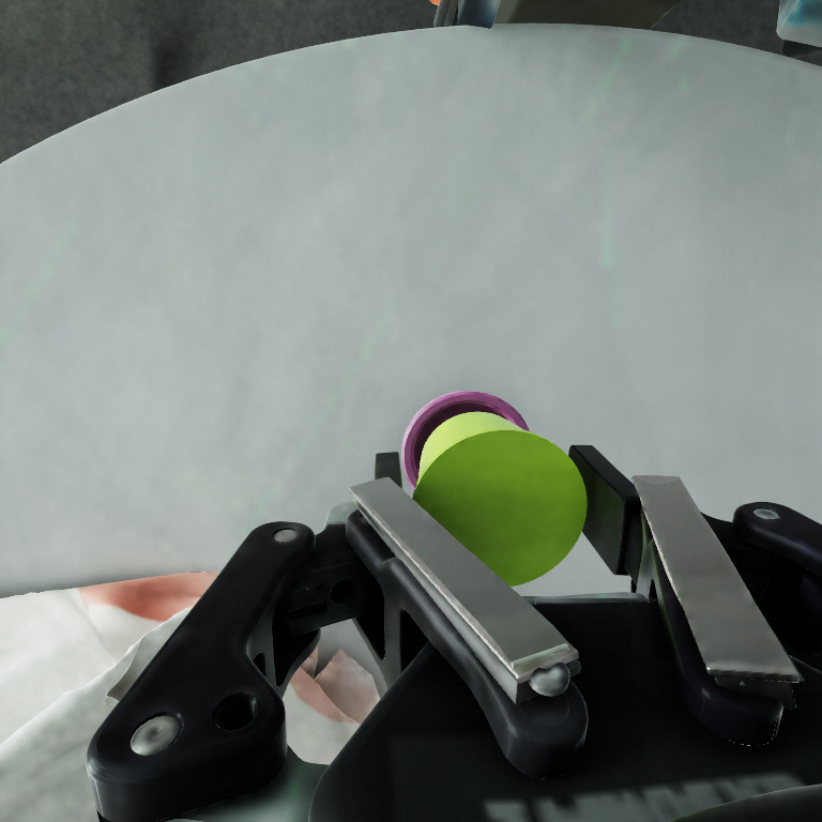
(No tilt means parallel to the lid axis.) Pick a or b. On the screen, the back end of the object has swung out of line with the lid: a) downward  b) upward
a

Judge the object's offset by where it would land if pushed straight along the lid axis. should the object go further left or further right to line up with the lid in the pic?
further right

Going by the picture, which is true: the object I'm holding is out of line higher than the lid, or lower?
higher

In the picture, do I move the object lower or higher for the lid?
Move it lower in the picture.
